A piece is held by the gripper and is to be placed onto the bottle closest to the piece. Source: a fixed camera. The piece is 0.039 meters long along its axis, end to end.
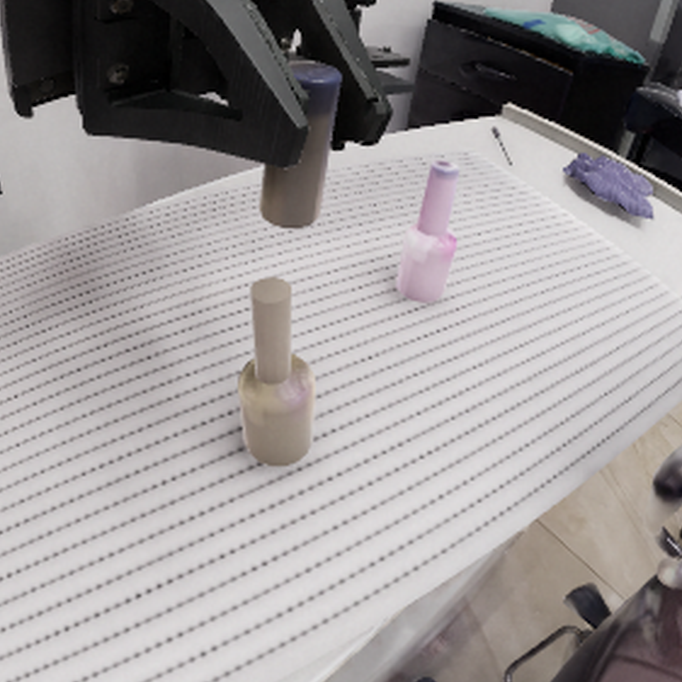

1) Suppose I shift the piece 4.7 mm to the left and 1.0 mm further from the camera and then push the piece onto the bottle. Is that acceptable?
Not yet. Swing the piece's tail end 4° to the left and 6° further from the camera, pivoting on its lower end. Then make that move, and push it straight on.
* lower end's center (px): (289, 212)
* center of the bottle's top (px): (271, 289)
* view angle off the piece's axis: 55°
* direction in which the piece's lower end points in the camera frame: [-0.21, 0.55, 0.81]
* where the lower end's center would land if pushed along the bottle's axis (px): (287, 291)
